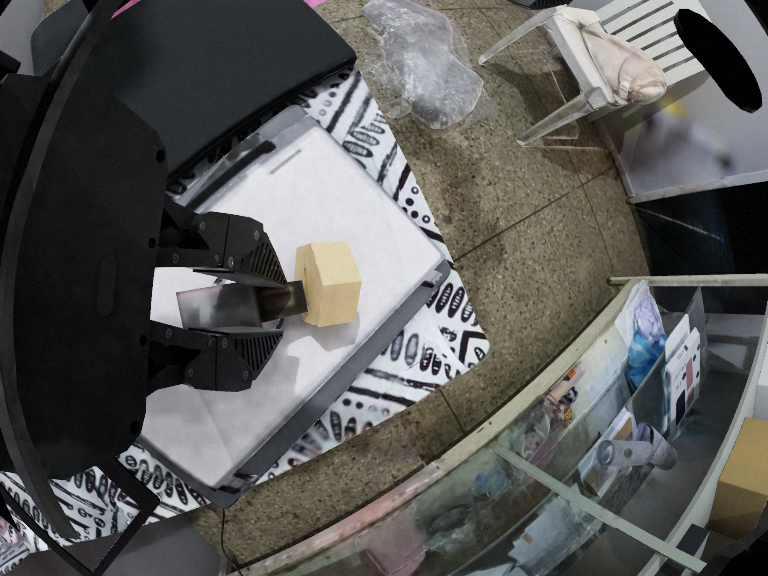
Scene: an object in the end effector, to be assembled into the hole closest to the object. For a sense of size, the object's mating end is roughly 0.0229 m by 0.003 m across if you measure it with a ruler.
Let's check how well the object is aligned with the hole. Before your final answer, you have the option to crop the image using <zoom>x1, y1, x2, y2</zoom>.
<zoom>190, 230, 330, 370</zoom>
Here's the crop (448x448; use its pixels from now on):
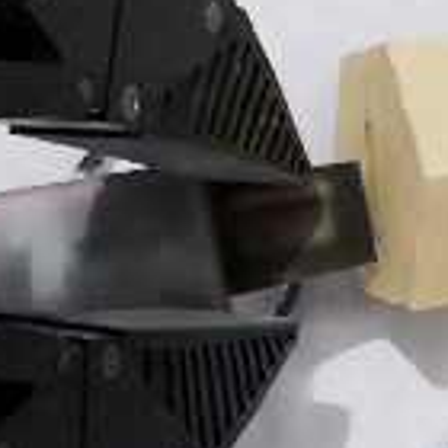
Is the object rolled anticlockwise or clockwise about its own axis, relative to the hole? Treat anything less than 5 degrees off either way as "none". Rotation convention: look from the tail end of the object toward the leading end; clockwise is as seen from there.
none
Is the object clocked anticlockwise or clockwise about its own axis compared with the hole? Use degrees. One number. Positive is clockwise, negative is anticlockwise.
2.0
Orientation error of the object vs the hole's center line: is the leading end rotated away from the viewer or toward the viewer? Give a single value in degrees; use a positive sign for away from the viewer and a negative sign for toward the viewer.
6.7
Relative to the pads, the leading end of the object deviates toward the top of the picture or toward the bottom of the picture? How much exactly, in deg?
15.4 degrees up
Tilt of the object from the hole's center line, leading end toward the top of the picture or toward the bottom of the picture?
Up
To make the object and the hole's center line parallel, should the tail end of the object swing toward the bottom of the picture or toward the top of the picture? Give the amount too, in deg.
3.4 degrees up
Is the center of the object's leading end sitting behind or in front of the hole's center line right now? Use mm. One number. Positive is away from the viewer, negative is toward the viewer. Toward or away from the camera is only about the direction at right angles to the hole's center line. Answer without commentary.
2
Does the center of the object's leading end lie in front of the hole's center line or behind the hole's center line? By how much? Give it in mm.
2 mm behind
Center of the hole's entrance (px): (372, 175)
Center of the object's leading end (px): (368, 210)
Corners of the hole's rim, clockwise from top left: (364, 121), (370, 120), (380, 231), (375, 230)
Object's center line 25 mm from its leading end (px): (261, 231)
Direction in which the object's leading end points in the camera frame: [0.77, -0.16, 0.62]
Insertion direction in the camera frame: [0.85, -0.11, 0.52]
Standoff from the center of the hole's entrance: 1 mm
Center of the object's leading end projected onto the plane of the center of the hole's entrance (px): (374, 209)
